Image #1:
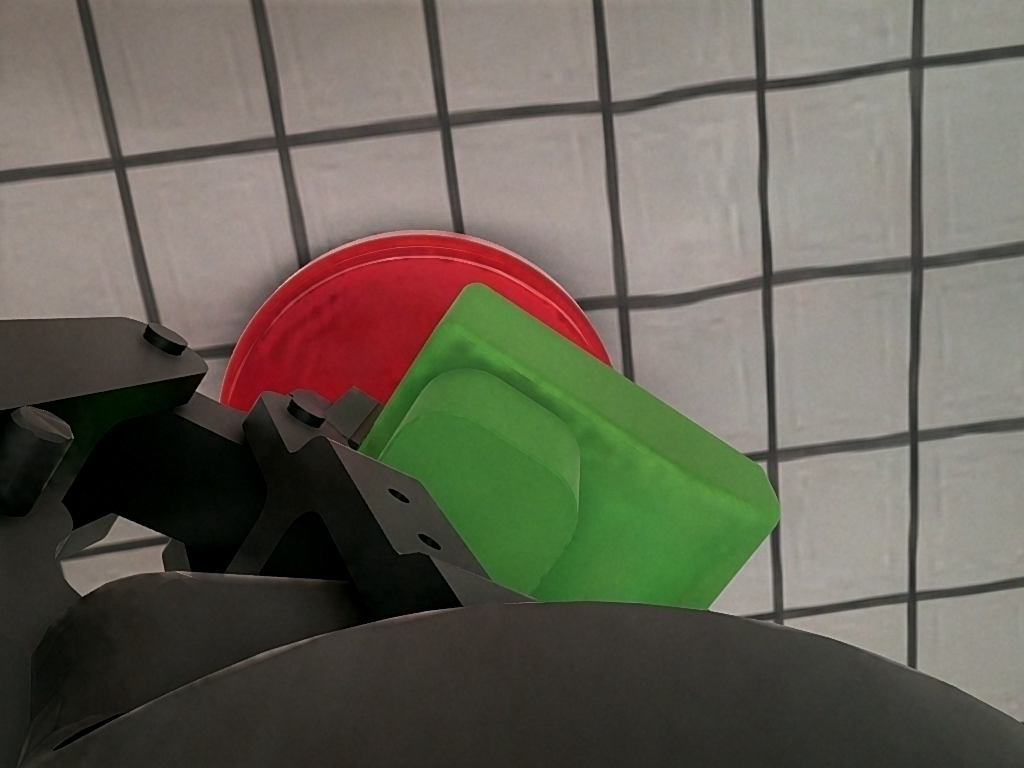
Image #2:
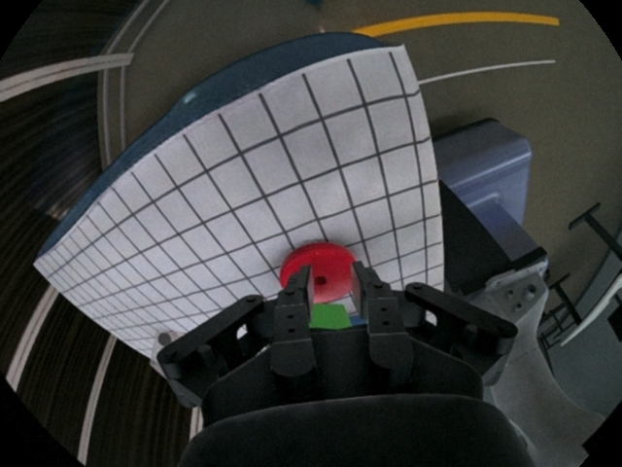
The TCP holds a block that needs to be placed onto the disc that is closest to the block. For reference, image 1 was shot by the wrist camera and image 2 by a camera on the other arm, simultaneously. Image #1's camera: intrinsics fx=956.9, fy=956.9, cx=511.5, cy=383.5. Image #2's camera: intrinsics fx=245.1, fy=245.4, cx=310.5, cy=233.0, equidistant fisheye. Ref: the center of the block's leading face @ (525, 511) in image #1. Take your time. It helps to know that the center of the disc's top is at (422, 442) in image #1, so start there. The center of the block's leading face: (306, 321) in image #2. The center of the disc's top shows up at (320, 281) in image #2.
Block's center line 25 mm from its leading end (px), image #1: (514, 573)
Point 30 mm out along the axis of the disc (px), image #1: (419, 490)
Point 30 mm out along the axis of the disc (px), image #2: (322, 301)
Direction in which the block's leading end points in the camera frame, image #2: [-0.20, -0.59, 0.79]
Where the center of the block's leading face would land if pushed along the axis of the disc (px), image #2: (304, 286)
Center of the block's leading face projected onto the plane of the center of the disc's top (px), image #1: (508, 427)
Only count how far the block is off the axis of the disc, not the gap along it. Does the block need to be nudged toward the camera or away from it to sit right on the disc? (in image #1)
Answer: Away from it
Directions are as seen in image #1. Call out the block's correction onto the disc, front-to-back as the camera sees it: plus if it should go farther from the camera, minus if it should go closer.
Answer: +3 mm
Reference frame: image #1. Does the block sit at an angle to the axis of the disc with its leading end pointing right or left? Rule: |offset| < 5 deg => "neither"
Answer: Right
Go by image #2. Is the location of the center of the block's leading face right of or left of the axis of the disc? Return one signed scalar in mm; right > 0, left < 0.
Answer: -20
